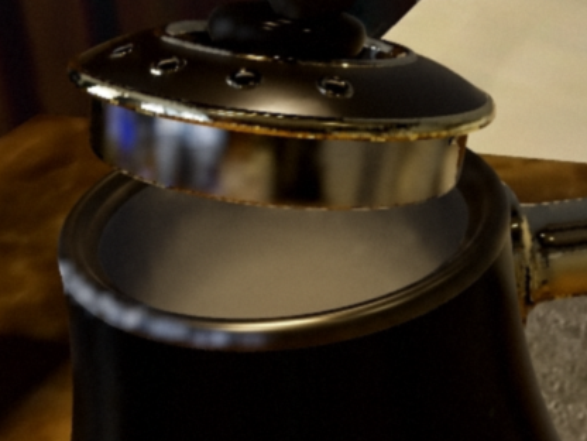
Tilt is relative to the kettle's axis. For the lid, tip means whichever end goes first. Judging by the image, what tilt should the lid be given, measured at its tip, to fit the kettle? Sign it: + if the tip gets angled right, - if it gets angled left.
12.1°

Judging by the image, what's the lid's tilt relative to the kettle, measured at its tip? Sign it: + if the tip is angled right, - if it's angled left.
-12.1°

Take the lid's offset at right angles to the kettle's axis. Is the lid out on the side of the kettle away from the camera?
No

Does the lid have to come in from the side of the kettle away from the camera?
No

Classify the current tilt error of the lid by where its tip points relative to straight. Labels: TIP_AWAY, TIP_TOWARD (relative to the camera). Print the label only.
TIP_TOWARD

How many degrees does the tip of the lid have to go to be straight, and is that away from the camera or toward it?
10.3°, away from the camera
